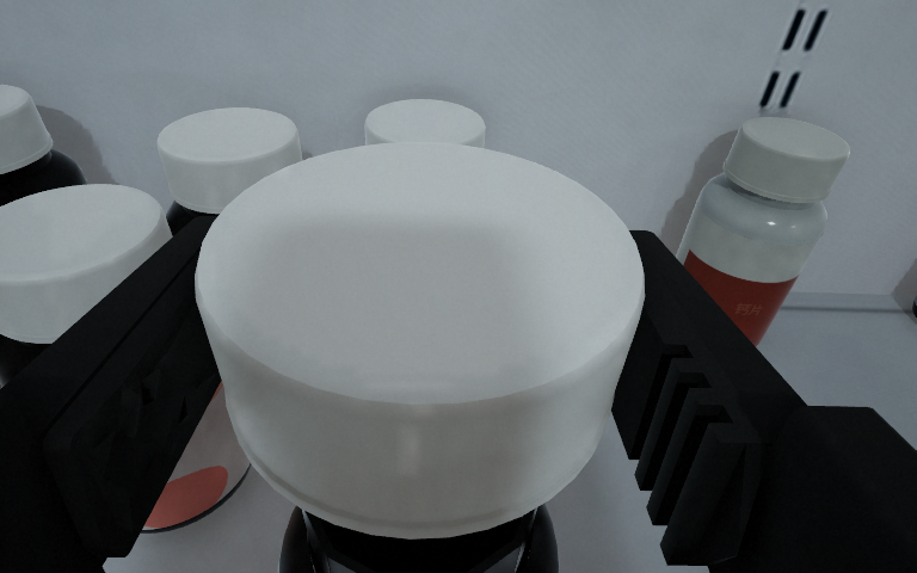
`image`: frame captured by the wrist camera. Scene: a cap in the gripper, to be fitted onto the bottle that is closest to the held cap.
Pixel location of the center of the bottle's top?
(421,464)
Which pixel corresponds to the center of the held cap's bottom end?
(424,354)
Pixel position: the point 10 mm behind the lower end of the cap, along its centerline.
(425,296)
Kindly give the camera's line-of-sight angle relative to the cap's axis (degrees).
43
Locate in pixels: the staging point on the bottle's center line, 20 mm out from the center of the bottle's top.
(422,390)
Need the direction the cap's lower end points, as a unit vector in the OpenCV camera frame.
[-0.05, 0.77, 0.64]
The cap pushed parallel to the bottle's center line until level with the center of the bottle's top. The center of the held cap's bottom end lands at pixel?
(422,489)
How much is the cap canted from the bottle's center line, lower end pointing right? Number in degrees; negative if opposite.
0
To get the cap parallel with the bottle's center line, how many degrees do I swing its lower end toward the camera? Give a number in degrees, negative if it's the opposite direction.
0
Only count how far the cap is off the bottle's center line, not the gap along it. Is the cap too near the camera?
Yes
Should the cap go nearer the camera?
No
